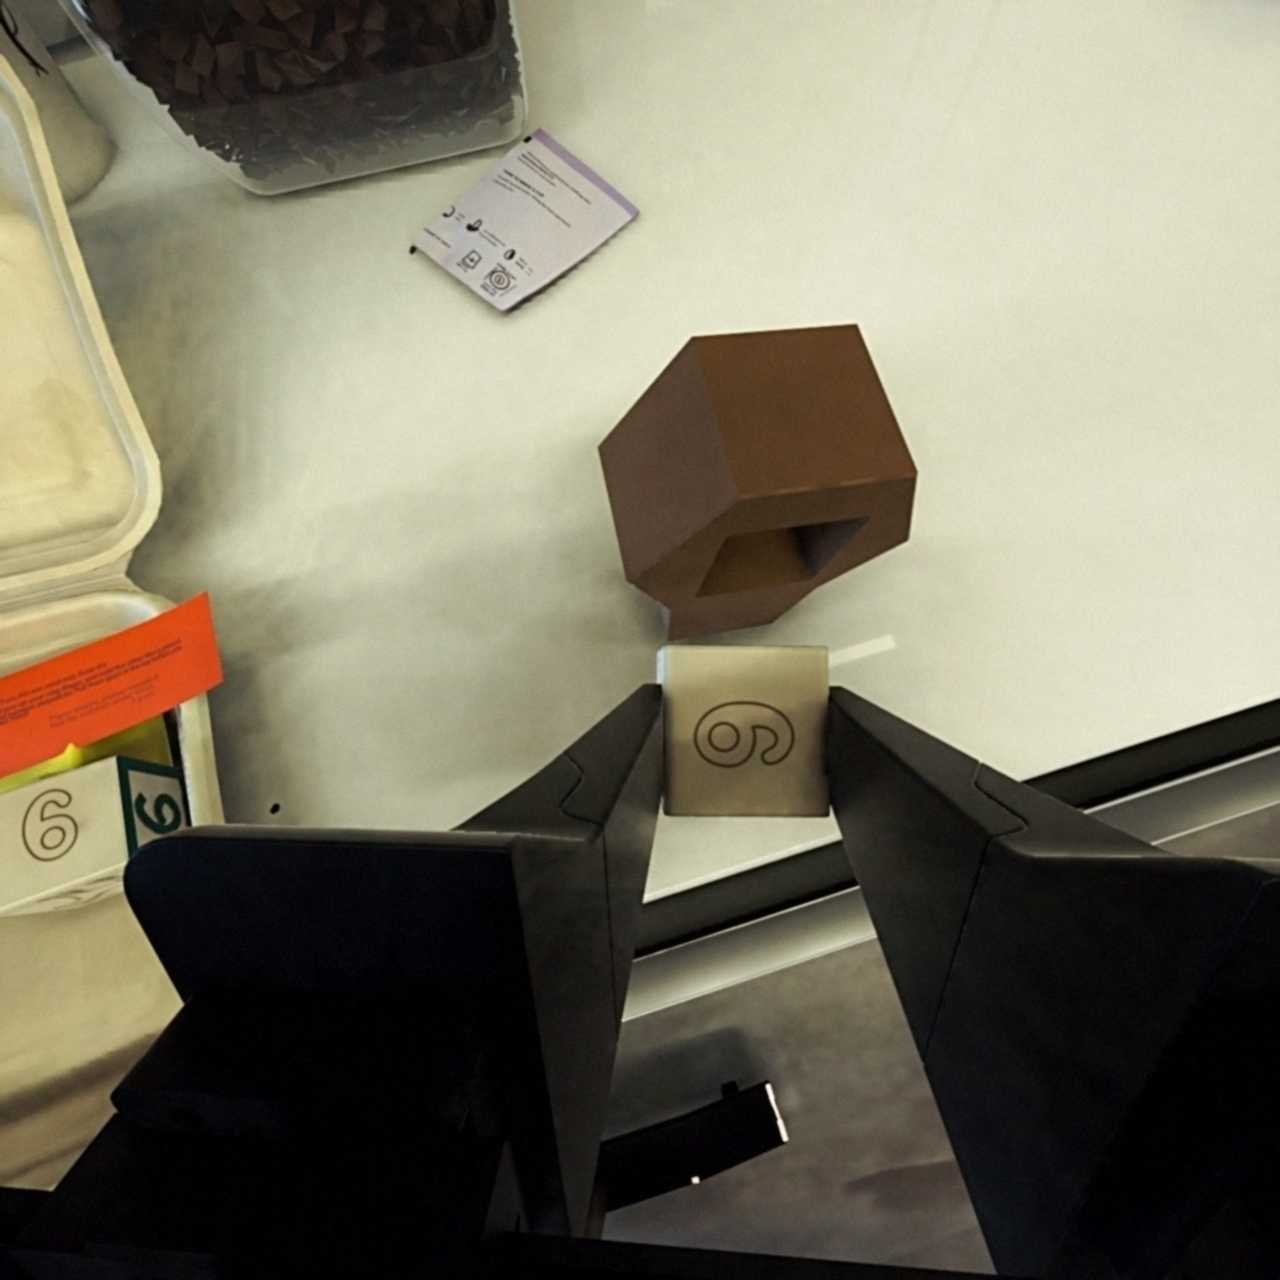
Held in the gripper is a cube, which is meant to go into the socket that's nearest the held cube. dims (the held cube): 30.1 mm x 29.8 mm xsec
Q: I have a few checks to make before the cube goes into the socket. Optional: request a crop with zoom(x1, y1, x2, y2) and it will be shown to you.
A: zoom(410, 360, 950, 900)
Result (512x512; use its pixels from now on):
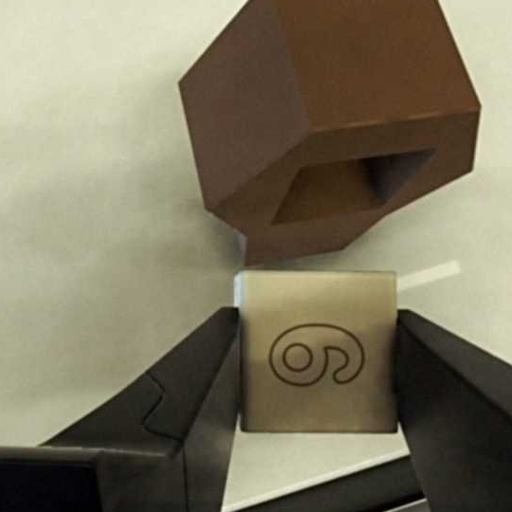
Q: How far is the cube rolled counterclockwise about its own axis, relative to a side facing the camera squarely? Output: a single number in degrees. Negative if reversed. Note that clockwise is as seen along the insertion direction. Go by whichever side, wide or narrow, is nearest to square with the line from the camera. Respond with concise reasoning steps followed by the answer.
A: Across its leading end, its midline runs from (237, 273) to (374, 275)
Square to the camera, that would run from (237, 274) to (377, 274)
So it's rolled about 10° clockwise
Final answer: -10
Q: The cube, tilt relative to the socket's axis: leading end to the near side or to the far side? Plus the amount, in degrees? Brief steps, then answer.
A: If it were straight, the cube would be seen about 77° from end-on
It's seen about 87° from end-on
Its back end leans 87 - 77 = 10° to the far side, so its leading end points to the near side
Final answer: Near side, 10°
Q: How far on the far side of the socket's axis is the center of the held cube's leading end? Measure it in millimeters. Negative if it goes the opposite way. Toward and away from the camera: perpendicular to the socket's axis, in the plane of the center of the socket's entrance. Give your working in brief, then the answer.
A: Leading end at (305, 274), socket at (346, 190)
Gap along the axis ≈ 20.5 mm
Pushed straight in, it lands at (283, 189)
Its miss has a component of 19.1 px to the near side
Scale that way ≈ 1.57 px/mm
Offset = 19.1 / 1.57 = 12.2 mm
Final answer: -12.2
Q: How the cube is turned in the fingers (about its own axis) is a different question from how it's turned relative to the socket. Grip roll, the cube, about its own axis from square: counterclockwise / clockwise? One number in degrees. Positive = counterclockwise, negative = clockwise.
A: -5
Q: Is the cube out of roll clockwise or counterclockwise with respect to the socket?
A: Counterclockwise
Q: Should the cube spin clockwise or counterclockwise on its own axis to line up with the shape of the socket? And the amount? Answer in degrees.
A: Clockwise, 6°
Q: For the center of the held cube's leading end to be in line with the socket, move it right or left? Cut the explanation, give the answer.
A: Right
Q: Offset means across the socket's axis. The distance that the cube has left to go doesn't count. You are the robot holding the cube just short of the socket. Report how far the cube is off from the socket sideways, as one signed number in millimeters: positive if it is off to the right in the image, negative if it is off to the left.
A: -13.9 mm
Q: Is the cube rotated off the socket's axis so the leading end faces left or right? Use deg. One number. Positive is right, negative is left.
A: 15
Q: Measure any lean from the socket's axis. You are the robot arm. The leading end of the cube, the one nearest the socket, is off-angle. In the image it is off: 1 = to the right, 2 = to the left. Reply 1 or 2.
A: 1
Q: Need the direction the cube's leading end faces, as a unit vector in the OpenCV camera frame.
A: [0.01, -1.00, 0.07]
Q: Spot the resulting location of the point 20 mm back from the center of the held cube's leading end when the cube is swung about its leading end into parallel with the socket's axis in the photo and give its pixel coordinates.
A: (330, 366)
